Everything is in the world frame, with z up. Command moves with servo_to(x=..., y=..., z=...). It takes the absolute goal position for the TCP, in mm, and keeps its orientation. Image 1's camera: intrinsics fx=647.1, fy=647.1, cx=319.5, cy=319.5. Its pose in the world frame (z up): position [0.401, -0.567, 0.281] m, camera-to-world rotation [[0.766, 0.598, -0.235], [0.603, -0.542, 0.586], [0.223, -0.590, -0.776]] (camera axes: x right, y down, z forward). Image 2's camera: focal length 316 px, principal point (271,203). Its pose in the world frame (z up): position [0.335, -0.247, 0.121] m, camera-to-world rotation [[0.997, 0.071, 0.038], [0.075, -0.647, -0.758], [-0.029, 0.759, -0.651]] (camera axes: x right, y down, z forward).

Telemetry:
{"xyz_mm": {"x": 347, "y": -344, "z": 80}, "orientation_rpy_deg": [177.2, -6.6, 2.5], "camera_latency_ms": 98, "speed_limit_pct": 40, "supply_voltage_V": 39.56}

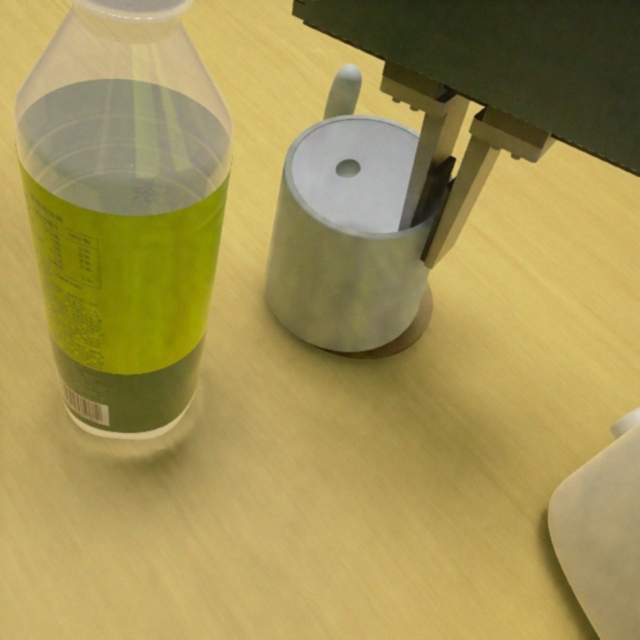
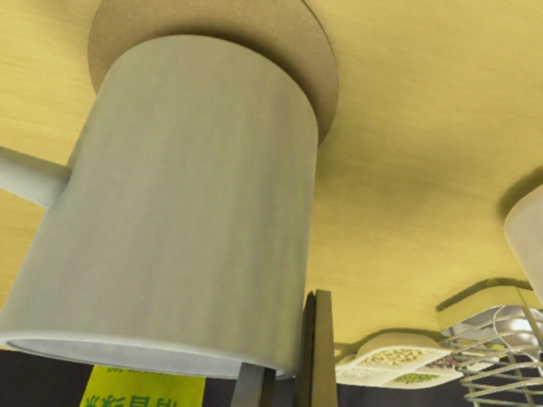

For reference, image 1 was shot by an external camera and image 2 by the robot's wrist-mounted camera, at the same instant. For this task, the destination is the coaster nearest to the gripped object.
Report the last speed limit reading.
40%
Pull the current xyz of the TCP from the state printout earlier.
{"x": 347, "y": -344, "z": 80}
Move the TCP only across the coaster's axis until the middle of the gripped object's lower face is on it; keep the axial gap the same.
servo_to(x=348, y=-333, z=80)
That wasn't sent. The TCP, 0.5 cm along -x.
servo_to(x=342, y=-344, z=80)
